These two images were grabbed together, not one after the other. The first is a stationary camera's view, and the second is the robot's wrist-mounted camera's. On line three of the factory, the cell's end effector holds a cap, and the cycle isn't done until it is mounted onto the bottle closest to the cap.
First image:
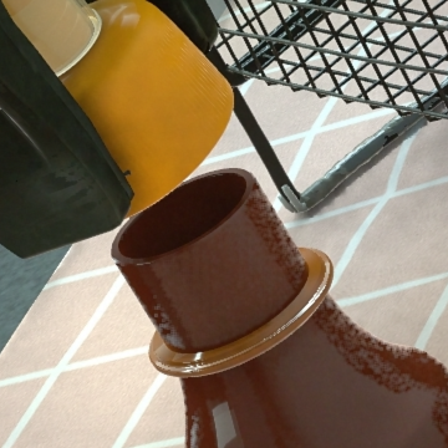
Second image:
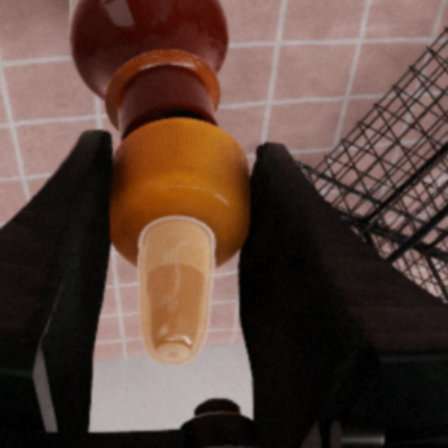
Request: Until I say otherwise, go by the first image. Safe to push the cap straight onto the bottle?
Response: No. Tilt the cap's tail end 8° right and 5° away from the camera, pivoting on its leading end. Then slide it straight on.
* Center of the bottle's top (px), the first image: (182, 214)
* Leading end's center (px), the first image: (146, 153)
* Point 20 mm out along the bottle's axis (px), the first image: (119, 106)
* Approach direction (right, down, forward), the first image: [0.47, 0.80, 0.39]
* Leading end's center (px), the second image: (179, 174)
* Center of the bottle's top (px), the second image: (171, 143)
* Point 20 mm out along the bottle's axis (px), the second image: (183, 202)
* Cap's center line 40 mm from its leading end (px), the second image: (178, 315)
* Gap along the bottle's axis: 11.2 mm
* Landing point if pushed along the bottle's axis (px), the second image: (172, 142)
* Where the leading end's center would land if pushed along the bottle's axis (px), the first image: (181, 213)
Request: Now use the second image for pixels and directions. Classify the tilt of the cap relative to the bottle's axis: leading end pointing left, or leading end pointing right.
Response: Right
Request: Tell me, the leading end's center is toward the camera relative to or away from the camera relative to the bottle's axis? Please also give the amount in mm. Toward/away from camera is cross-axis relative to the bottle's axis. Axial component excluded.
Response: Toward, 0.2 mm
